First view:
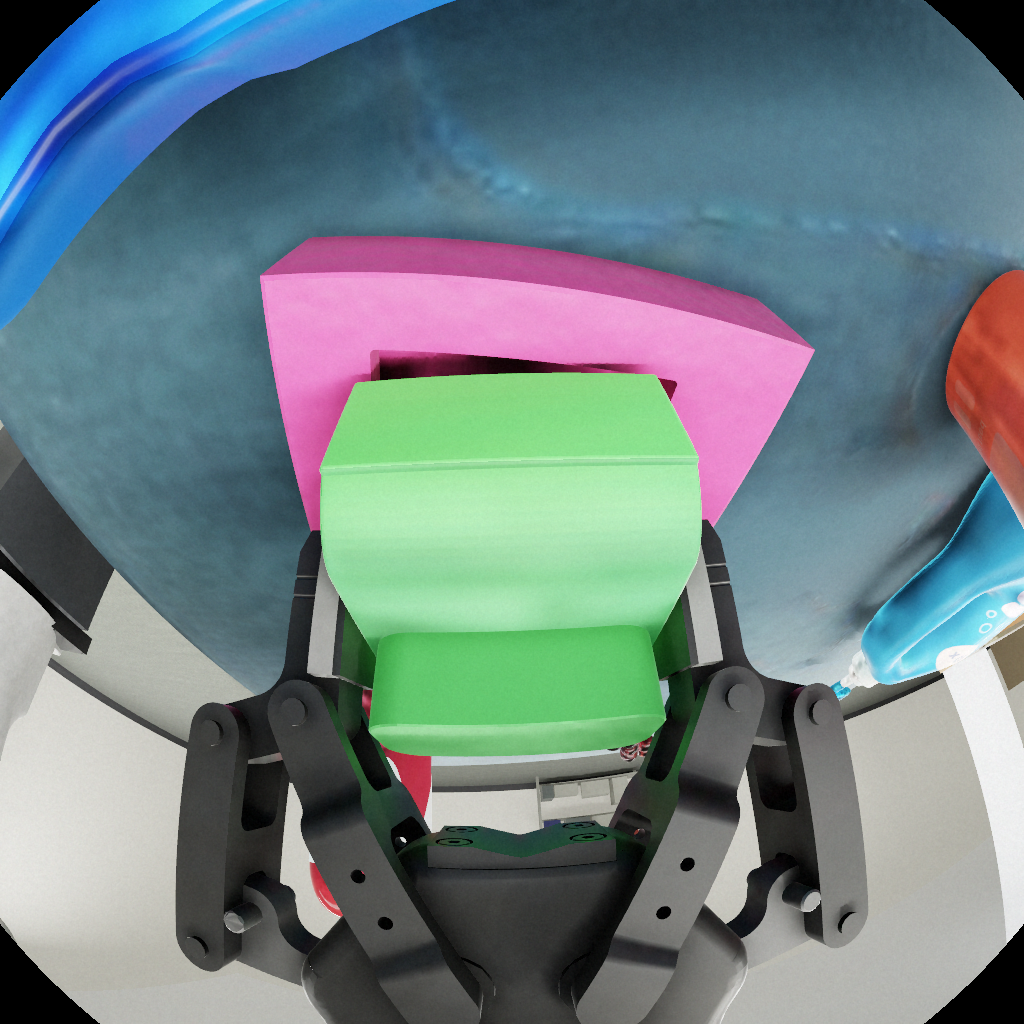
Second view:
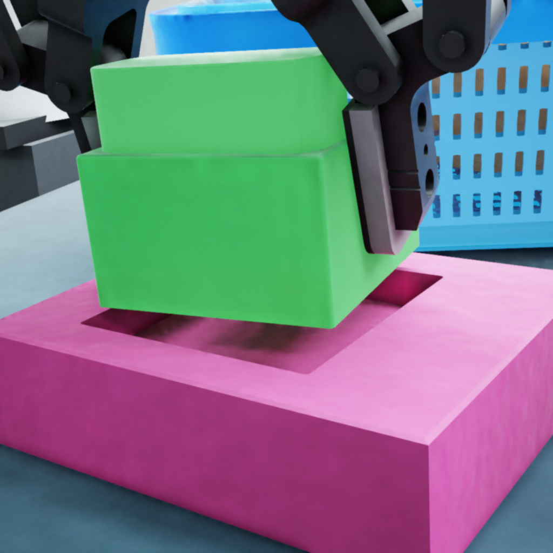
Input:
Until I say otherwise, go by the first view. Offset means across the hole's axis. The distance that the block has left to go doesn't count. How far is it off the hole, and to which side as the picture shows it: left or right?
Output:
1 mm to the left
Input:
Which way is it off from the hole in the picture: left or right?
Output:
Left
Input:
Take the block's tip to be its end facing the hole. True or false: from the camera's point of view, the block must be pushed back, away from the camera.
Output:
True
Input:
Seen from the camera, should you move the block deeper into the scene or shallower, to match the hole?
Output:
Deeper
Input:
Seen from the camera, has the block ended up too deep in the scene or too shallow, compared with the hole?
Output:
Too shallow
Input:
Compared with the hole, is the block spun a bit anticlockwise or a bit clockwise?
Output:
anticlockwise
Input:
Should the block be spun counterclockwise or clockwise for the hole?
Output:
Clockwise
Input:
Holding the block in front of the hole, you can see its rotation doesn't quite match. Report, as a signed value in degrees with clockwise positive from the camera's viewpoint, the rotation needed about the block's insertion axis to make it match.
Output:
+9 degrees
